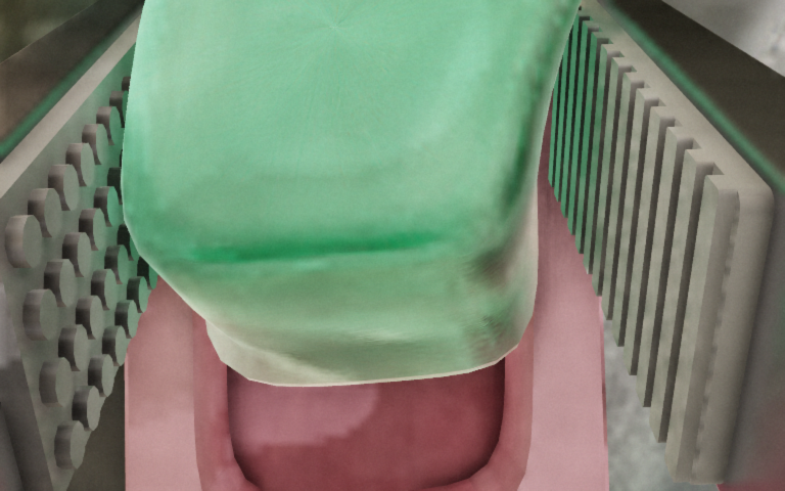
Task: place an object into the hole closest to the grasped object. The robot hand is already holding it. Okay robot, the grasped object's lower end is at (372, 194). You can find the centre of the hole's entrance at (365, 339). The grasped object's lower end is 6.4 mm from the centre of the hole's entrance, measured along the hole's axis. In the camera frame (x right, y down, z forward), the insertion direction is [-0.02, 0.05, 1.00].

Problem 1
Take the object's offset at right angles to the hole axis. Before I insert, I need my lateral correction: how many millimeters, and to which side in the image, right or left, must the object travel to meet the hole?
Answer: 0.9 mm, left
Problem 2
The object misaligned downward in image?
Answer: No
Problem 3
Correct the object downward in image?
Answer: Yes
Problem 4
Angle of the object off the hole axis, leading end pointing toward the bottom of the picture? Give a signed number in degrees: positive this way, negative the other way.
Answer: 13
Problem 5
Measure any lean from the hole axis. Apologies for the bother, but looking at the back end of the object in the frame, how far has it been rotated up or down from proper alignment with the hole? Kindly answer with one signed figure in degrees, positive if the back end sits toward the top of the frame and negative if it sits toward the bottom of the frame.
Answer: +13°
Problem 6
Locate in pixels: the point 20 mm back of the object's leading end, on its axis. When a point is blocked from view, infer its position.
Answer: (369, 130)
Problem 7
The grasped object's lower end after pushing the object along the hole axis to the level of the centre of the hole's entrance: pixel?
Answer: (372, 199)
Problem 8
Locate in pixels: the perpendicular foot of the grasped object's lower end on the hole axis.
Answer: (364, 342)
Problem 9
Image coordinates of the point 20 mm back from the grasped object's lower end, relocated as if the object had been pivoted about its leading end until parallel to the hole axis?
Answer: (371, 173)
